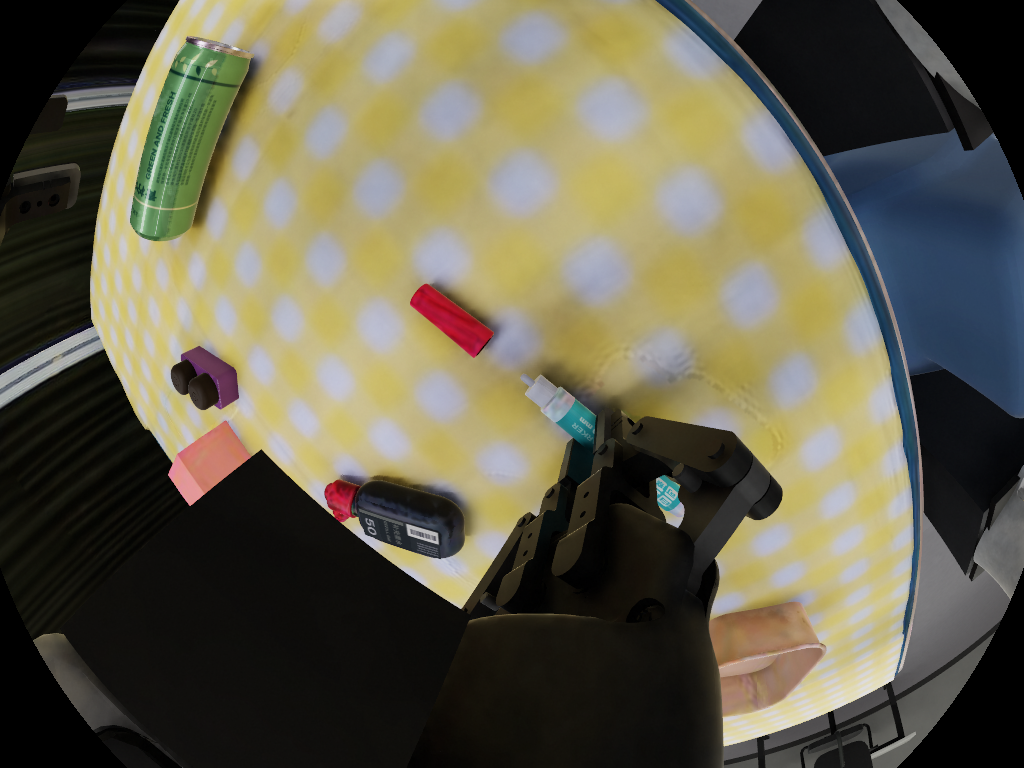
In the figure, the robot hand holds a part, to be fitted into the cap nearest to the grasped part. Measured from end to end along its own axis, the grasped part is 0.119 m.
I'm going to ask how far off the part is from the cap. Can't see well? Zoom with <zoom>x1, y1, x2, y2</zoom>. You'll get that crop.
<zoom>440, 300, 610, 470</zoom>
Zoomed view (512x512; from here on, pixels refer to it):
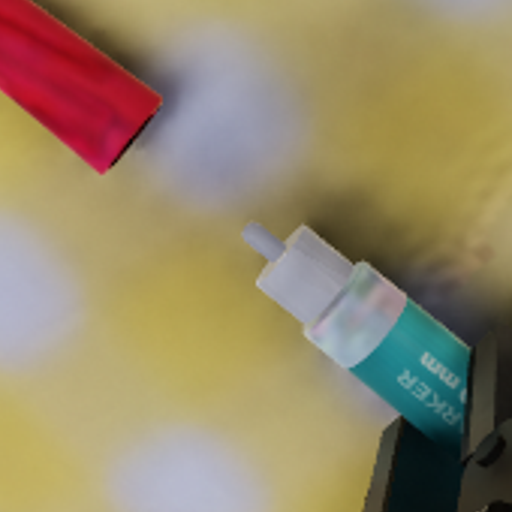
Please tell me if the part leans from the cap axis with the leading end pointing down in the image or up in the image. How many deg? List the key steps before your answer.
Leading end at (244, 226)
30 mm back along its center line: (387, 341)
If it were straight, that would be at (388, 340)
The difference has a component of 2.0 px down in the image
At about 6.15 px/mm, that's 2.0 / 6.15 = 0.3 mm
Its rear end leans asin(0.3 / 30) = 1° that way, so its leading end points up in the image
=> up, 1 degree
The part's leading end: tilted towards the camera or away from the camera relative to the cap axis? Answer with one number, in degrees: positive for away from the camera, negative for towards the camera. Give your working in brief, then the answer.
Leading end at (244, 226)
30 mm back along its center line: (387, 341)
If it were straight, that would be at (388, 340)
The difference has a component of 0.2 px away from the camera
At about 1.45 px/mm, that's 0.2 / 1.45 = 0.1 mm
Its rear end leans asin(0.1 / 30) = 0° that way
=> 0
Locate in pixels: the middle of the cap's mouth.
(133, 137)
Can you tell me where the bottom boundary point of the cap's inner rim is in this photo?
(107, 171)
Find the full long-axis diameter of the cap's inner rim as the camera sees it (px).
83 px
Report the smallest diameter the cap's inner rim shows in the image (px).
4 px
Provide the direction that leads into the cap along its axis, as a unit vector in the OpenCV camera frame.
[-0.78, -0.62, -0.07]
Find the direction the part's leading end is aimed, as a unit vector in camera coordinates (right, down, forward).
[-0.78, -0.62, -0.08]
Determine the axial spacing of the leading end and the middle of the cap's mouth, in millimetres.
22.9 mm
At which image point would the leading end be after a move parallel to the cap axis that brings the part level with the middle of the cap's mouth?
(131, 137)
